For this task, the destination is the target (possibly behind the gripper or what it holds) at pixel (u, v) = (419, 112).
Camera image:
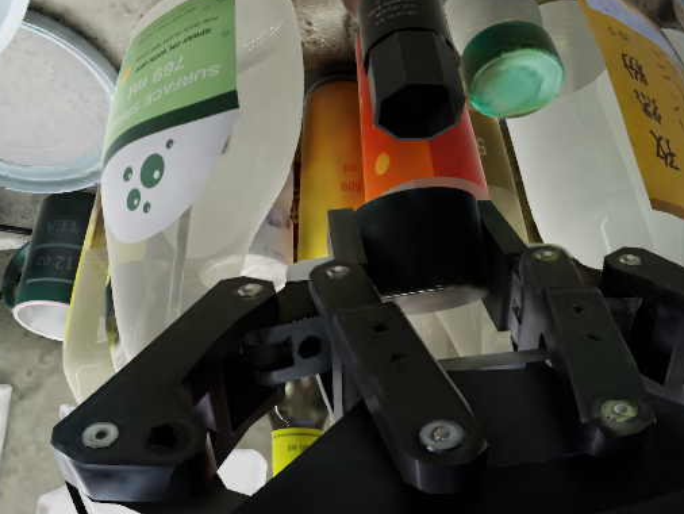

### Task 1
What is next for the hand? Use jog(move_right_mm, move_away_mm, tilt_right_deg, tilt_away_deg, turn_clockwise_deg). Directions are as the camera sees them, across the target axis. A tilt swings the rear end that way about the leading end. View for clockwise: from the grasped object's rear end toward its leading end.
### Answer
jog(5.7, -0.4, 0, -13, 0)

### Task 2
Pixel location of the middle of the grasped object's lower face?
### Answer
(414, 210)

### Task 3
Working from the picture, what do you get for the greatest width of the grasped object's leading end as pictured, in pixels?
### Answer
126 px

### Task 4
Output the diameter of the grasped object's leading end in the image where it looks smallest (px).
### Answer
41 px

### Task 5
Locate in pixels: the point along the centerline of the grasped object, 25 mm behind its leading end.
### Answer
(426, 301)

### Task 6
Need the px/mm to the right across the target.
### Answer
3.3

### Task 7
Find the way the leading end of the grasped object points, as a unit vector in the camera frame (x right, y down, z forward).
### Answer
[-0.06, -0.92, 0.39]

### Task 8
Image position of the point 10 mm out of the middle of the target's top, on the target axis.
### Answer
(423, 138)

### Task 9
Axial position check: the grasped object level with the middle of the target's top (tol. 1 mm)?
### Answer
no

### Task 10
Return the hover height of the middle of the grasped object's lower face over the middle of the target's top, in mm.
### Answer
33.6 mm

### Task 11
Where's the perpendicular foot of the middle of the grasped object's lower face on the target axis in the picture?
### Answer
(434, 206)

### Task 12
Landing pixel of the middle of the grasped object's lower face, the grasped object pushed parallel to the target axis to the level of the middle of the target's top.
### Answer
(400, 116)
